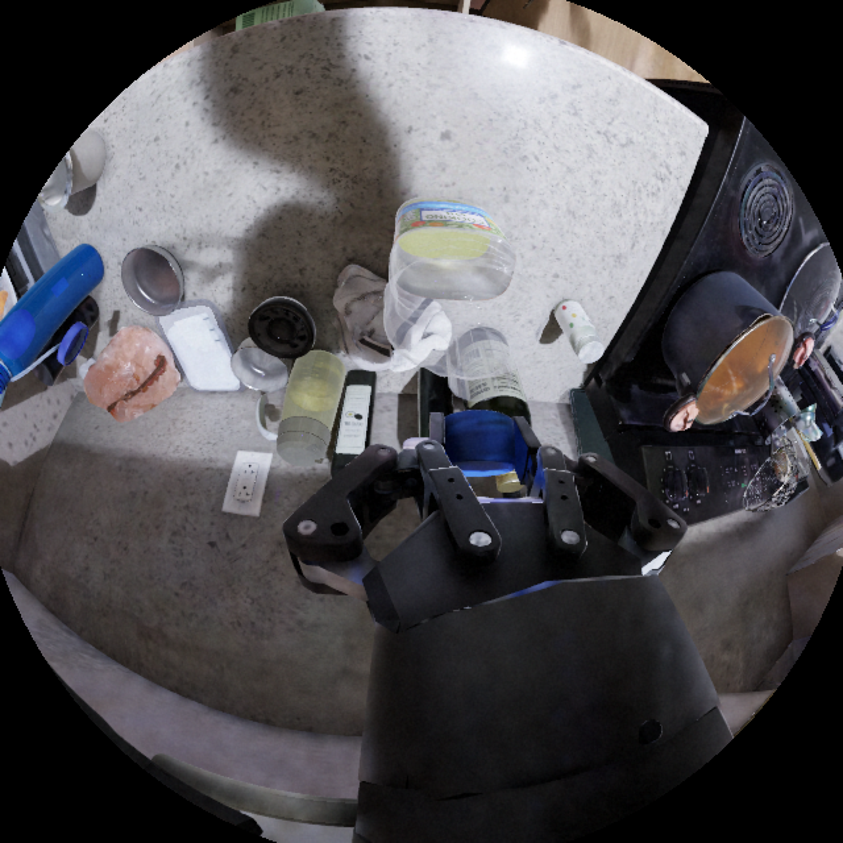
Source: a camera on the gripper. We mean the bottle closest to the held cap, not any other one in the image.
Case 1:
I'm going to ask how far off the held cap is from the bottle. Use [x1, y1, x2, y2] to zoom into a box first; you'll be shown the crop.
[380, 330, 540, 490]
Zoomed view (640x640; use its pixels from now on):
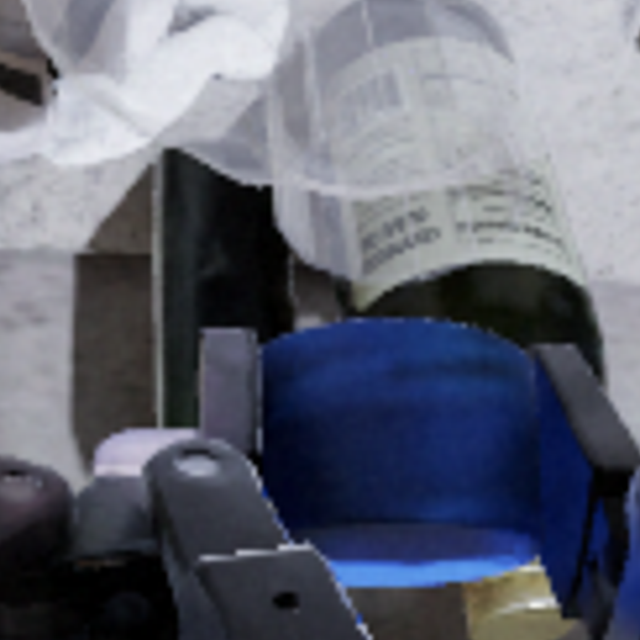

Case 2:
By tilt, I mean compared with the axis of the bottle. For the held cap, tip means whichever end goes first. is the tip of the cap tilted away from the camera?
no

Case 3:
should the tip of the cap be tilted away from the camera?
yes

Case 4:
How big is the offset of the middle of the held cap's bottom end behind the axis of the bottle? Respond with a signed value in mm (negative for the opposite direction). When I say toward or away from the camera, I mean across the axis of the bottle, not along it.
16

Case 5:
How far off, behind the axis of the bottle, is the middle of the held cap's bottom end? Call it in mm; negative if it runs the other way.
16

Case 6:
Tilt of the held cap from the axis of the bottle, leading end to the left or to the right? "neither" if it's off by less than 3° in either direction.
right

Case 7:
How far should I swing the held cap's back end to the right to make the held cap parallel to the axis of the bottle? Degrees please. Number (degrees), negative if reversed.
7

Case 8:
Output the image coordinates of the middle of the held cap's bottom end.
(385, 373)

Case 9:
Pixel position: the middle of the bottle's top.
(405, 201)

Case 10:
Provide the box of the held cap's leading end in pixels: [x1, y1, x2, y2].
[237, 314, 534, 420]

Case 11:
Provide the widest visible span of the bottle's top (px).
257

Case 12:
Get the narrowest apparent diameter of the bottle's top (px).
174

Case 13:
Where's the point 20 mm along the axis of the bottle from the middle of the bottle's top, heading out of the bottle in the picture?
(426, 315)

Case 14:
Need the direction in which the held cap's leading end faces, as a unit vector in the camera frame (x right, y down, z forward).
[0.05, -0.93, 0.35]

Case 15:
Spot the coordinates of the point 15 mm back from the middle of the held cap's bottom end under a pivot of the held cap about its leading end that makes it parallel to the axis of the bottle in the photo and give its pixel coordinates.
(398, 466)

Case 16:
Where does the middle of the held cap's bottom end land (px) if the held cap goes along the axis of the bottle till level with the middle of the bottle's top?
(371, 278)
